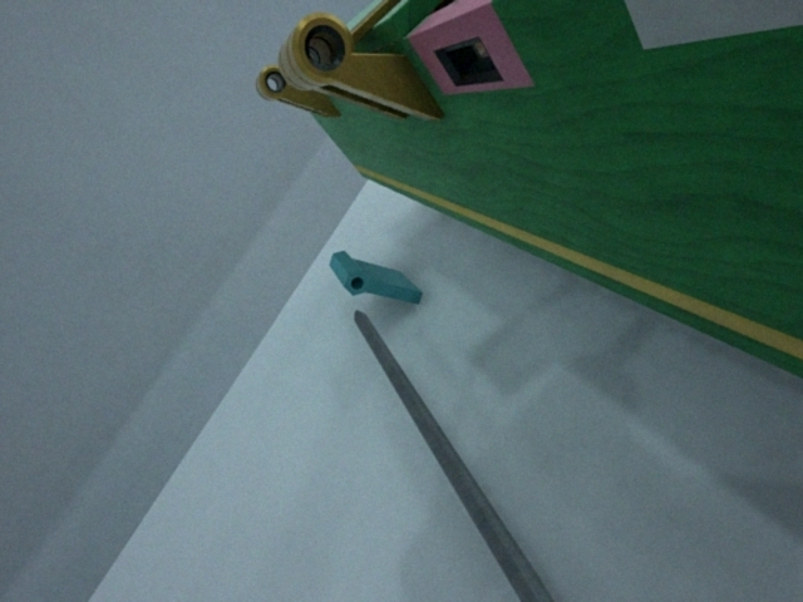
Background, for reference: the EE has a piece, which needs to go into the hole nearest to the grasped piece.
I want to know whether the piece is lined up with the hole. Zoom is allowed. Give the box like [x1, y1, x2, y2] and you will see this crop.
[270, 240, 400, 370]
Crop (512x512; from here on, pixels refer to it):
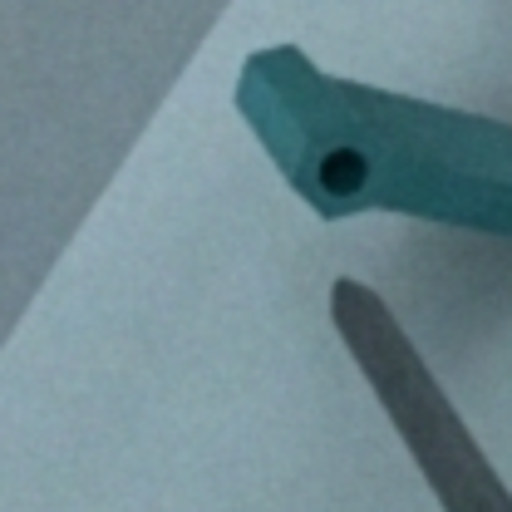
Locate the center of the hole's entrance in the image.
(343,172)
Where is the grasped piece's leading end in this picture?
(341,286)
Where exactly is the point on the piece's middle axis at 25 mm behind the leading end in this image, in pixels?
(404,386)
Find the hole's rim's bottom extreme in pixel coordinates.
(344,196)
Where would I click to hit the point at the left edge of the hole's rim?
(318,174)
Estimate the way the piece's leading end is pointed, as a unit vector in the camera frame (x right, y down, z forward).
[-0.34, -0.39, 0.85]
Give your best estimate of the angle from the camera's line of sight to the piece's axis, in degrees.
29.2
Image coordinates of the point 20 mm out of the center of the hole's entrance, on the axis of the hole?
(382,223)
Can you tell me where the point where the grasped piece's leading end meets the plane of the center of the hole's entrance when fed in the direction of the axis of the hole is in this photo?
(279,189)
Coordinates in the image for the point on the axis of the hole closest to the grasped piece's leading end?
(414,264)
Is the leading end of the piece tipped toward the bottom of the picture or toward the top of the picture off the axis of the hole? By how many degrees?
2.8 deg up
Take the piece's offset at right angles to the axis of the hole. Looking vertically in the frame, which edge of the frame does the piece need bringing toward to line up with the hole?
The top edge
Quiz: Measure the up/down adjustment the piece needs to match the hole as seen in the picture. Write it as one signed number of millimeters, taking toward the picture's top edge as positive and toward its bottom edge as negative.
+1.5 mm
